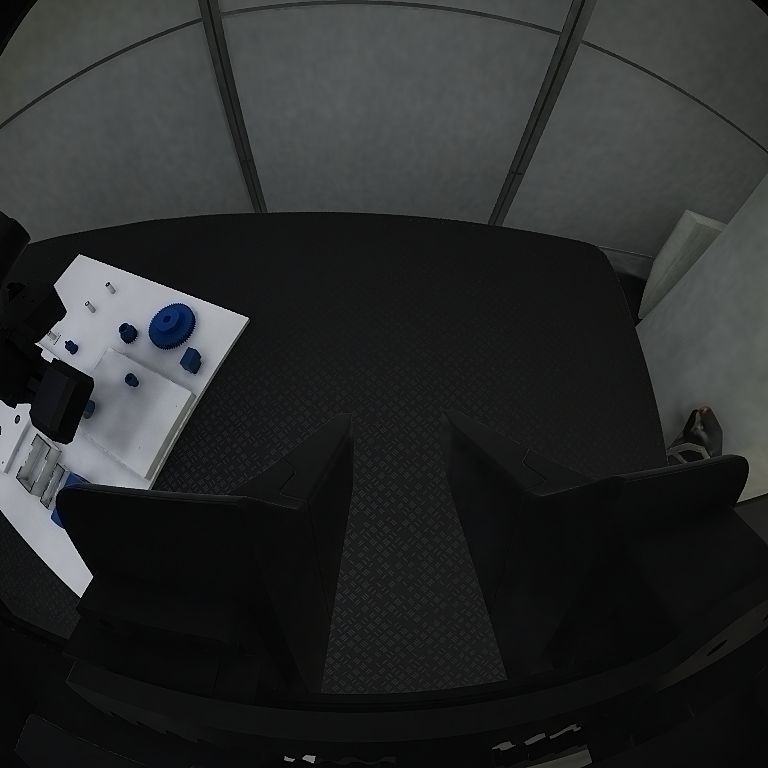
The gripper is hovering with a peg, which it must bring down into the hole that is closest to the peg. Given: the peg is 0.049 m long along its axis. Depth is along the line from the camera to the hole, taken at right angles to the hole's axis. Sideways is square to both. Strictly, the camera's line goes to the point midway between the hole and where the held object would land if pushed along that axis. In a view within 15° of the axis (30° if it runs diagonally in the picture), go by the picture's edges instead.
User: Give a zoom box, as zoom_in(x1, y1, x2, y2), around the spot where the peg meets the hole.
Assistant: zoom_in(30, 360, 130, 460)
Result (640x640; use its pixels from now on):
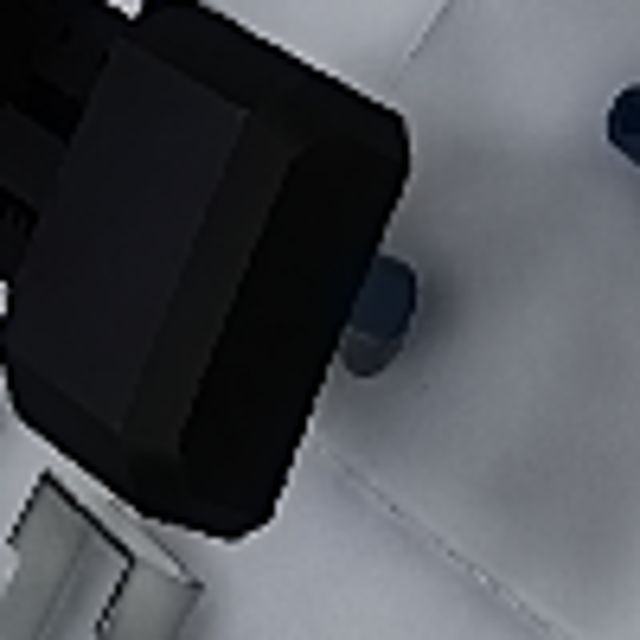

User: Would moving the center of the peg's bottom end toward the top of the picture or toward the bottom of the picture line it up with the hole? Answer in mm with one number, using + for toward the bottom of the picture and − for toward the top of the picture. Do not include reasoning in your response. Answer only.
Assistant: 6.7

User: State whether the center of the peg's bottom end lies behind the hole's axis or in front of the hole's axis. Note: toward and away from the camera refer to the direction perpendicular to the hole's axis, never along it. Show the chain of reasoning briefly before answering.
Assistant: Leading end at (388, 301), hole at (372, 333)
Gap along the axis ≈ 4.2 mm
Pushed straight in, it lands at (401, 309)
Its miss has a component of 13.7 px toward the viewer
Scale that way ≈ 3.68 px/mm
Offset = 13.7 / 3.68 = 3.7 mm
Answer: In front

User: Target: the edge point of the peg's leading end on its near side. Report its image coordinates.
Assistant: (413, 317)

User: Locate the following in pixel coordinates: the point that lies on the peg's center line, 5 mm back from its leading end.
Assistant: (371, 294)

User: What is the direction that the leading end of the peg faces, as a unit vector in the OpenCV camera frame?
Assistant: [-0.01, 0.29, 0.96]

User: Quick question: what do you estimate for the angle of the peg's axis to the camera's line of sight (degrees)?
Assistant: 45 degrees

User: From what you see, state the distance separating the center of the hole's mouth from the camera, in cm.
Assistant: 49.3 cm
